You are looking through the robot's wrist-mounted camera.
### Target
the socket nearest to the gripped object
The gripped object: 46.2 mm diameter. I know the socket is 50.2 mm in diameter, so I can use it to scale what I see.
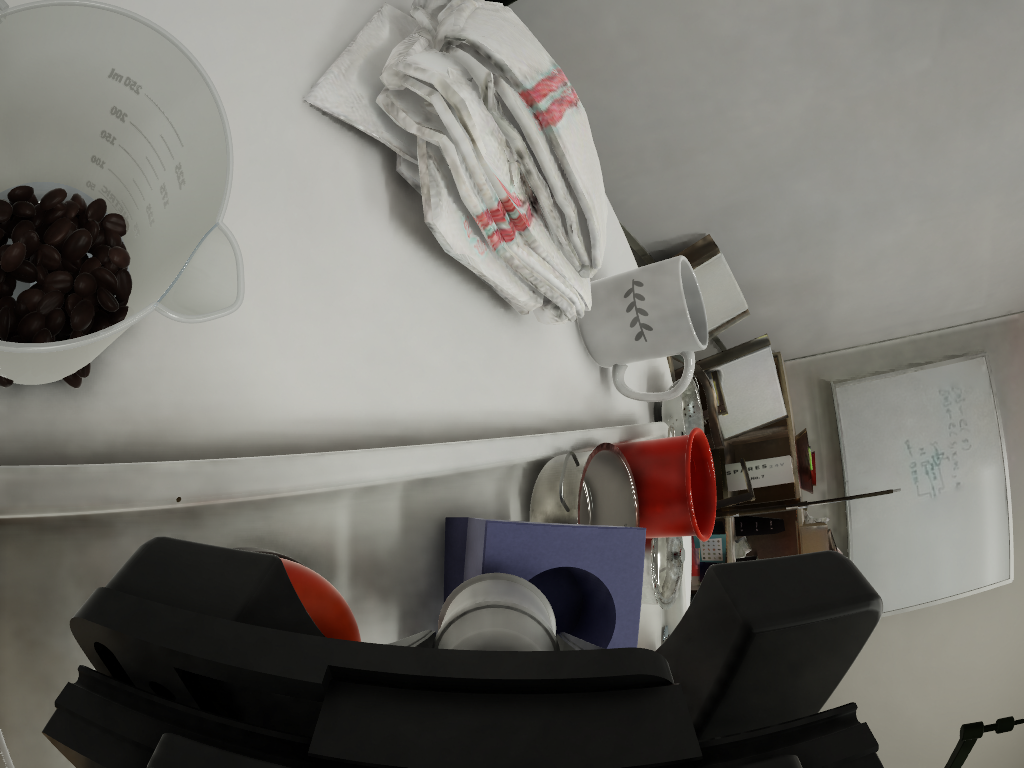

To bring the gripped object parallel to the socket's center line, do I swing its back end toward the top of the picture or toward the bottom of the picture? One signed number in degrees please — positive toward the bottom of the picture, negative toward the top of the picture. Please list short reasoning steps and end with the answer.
Leading end at [497, 628]
30 mm back along its center line: [496, 646]
If it were straight, that would be at [517, 648]
The difference has a component of 2.7 px toward the top of the picture
At about 2.72 px/mm, that's 2.7 / 2.72 = 1.0 mm
Its back end leans asin(1.0 / 30) = 2° that way, so its leading end points toward the bottom of the picture
Final answer: 2

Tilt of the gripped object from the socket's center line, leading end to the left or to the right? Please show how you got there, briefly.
Leading end at [497, 628]
30 mm back along its center line: [496, 646]
If it were straight, that would be at [517, 648]
The difference has a component of 20.3 px to the left
At about 2.9 px/mm, that's 20.3 / 2.9 = 7.0 mm
Its back end leans asin(7.0 / 30) = 13° that way, so its leading end points to the right
Final answer: right
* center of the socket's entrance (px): [562, 623]
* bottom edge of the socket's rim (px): [562, 677]
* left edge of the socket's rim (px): [505, 627]
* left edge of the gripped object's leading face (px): [438, 627]
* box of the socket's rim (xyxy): [505, 566, 615, 677]
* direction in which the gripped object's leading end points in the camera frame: [-0.02, 0.27, 0.96]
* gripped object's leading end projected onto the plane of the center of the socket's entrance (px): [493, 624]
